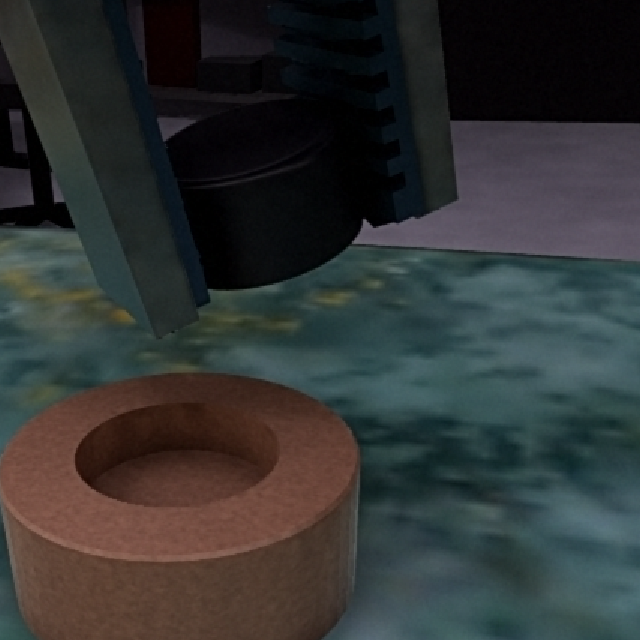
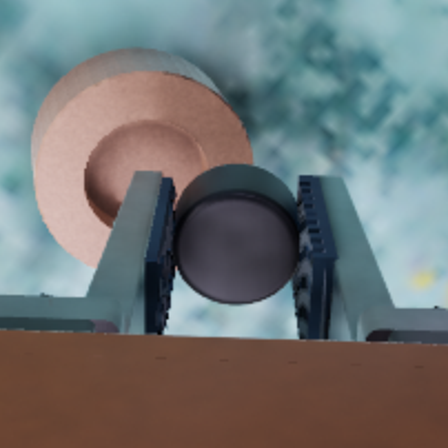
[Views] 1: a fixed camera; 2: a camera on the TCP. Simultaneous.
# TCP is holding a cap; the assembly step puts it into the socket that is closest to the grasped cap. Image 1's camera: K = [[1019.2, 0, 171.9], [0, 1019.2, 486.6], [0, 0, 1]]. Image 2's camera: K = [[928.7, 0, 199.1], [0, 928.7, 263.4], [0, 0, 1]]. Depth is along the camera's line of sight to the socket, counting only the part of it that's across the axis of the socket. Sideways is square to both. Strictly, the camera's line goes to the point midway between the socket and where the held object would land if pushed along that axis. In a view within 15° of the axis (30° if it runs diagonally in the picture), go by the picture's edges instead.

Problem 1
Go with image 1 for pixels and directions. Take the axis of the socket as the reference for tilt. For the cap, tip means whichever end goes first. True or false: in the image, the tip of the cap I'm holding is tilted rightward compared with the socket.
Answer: True

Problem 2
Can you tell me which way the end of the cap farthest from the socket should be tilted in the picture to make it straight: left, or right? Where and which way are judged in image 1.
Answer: Right

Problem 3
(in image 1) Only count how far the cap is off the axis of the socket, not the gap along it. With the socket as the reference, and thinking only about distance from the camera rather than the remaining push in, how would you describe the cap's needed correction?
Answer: Closer to the camera

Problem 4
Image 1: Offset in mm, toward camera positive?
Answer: -6.7 mm

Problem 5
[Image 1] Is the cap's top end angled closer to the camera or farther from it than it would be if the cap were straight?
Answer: It's angled closer to the camera.

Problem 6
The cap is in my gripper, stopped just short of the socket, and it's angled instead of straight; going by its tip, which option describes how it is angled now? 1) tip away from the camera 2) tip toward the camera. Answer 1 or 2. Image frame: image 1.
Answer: 1

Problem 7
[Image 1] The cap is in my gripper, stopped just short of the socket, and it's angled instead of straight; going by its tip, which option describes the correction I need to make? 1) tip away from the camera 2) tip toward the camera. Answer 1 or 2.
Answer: 2

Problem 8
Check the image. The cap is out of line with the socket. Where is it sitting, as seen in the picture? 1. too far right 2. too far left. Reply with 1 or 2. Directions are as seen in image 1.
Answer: 1

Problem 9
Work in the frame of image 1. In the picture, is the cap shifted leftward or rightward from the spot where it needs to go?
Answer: It's shifted rightward.
